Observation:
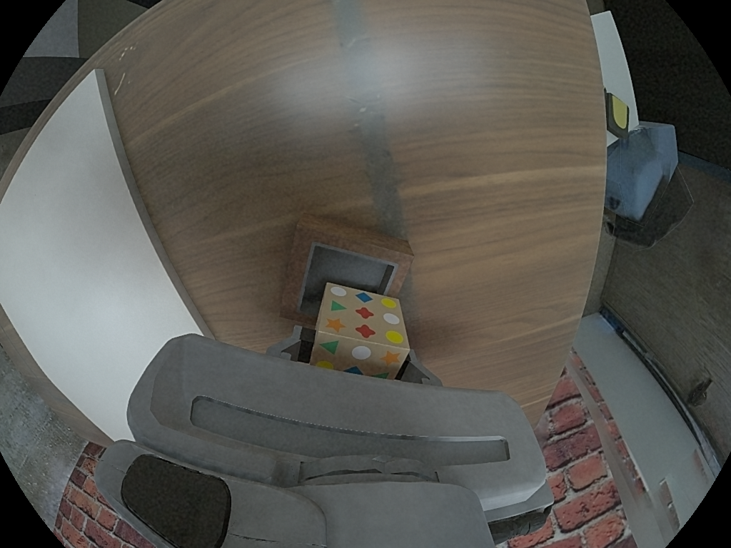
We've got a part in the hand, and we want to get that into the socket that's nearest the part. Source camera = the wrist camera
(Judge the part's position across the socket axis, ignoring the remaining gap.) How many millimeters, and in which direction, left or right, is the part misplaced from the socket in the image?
7.2 mm, right

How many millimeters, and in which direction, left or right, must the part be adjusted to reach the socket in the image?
7.2 mm, left

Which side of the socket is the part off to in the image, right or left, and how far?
Right, 7.2 mm

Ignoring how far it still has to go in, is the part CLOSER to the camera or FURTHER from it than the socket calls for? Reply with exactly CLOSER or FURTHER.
FURTHER

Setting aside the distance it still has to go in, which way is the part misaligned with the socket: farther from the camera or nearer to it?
Farther

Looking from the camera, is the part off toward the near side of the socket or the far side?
Far side
